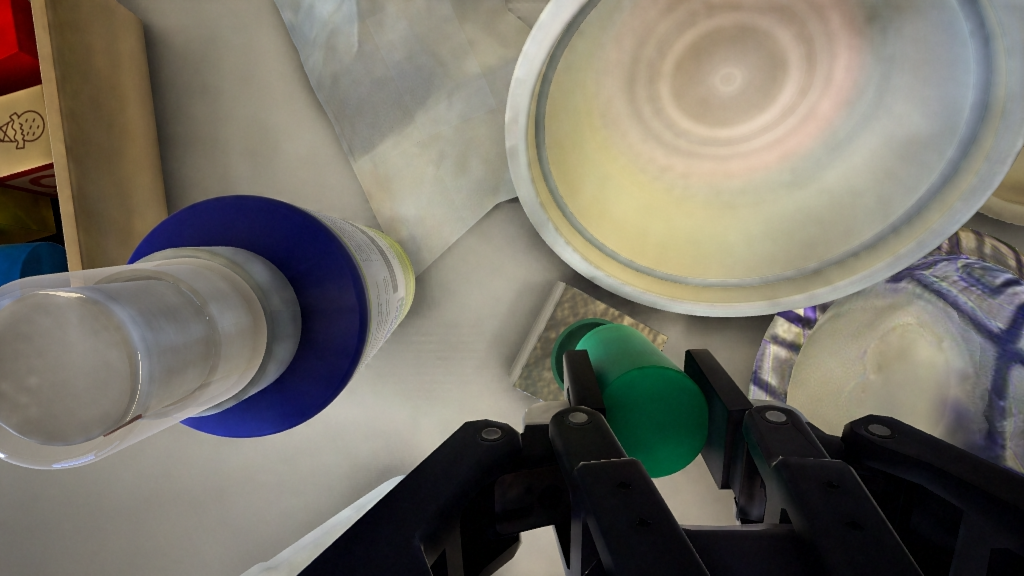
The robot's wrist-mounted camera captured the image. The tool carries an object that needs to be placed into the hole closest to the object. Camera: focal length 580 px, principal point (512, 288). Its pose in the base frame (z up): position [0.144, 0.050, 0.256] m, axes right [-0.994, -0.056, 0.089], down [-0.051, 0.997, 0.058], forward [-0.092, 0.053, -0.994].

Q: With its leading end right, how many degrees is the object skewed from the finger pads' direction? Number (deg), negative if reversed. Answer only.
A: 0
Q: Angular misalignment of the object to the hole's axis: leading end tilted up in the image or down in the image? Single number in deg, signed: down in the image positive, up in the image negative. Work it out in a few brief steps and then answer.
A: Leading end at (613, 364)
50 mm back along its center line: (644, 411)
If it were straight, that would be at (663, 399)
The difference has a component of 11.3 px down in the image
At about 3.7 px/mm, that's 11.3 / 3.7 = 3.1 mm
Its rear end leans asin(3.1 / 50) = 4° that way, so its leading end points up in the image
Final answer: -4
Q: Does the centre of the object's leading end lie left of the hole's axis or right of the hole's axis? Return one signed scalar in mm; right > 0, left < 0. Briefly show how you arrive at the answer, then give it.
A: Leading end at (613, 364), hole at (593, 360)
Gap along the axis ≈ 33.0 mm
Pushed straight in, it lands at (592, 349)
Its miss has a component of 0.8 px left
Scale that way ≈ 2.41 px/mm
Offset = 0.8 / 2.41 = 0.3 mm
Final answer: -0.3
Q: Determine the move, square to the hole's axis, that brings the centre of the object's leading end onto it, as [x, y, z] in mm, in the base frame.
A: [-0.6, 4.6, 0.0]
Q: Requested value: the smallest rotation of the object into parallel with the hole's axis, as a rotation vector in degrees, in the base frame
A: [4, -5, 0]
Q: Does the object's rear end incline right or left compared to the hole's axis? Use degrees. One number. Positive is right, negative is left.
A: -6
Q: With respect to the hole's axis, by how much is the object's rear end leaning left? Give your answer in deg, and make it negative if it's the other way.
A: 6
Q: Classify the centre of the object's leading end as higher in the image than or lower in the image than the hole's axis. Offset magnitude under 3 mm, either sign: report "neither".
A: higher
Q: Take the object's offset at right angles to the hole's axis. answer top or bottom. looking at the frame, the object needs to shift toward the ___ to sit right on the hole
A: bottom
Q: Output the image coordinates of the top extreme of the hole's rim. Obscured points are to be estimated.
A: (593, 322)
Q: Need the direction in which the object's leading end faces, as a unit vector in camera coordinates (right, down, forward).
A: [0.01, -0.12, 0.99]
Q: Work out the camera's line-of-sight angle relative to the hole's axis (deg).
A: 17°
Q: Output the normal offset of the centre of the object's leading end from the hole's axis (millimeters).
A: 4.6 mm
